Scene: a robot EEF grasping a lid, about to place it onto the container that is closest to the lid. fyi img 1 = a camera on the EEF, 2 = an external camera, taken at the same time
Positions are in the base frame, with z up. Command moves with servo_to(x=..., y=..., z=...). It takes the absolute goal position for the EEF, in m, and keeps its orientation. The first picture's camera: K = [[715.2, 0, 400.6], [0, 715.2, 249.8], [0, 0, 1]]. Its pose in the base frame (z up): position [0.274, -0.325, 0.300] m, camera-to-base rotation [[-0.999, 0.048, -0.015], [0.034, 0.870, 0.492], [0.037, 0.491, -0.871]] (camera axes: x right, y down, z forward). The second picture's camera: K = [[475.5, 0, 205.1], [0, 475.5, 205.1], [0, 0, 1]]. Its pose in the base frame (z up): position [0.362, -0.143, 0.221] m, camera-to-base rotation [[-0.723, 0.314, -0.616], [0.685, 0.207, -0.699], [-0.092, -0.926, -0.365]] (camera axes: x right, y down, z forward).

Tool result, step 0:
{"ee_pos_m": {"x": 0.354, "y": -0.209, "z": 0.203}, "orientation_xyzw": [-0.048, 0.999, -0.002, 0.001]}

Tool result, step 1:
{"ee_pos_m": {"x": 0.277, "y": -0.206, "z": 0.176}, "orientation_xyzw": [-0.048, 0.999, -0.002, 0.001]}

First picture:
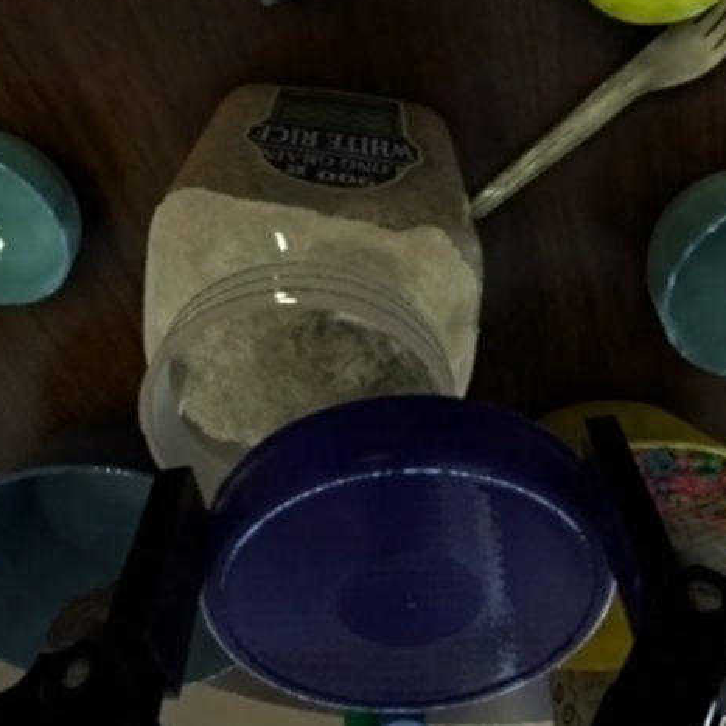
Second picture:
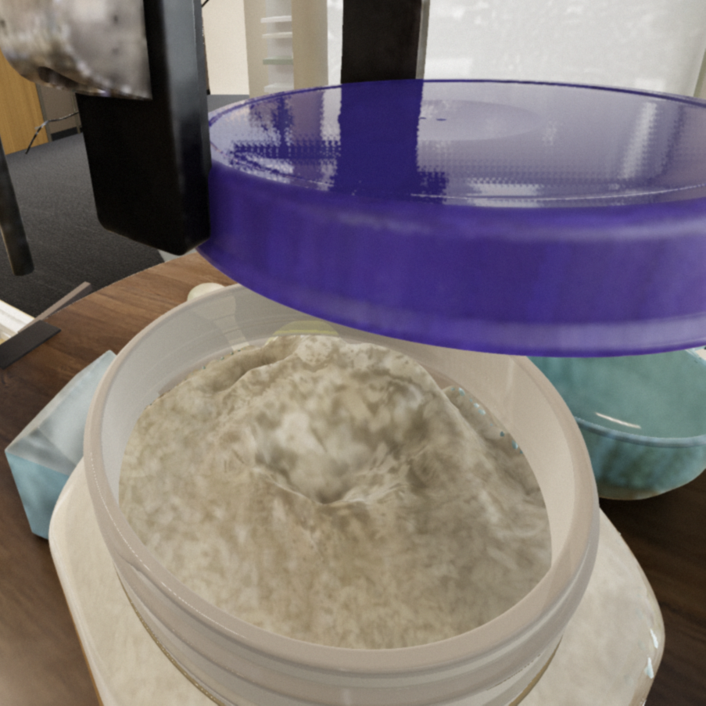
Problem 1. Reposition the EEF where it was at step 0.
servo_to(x=0.354, y=-0.209, z=0.203)
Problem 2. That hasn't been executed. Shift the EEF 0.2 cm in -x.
servo_to(x=0.275, y=-0.206, z=0.176)
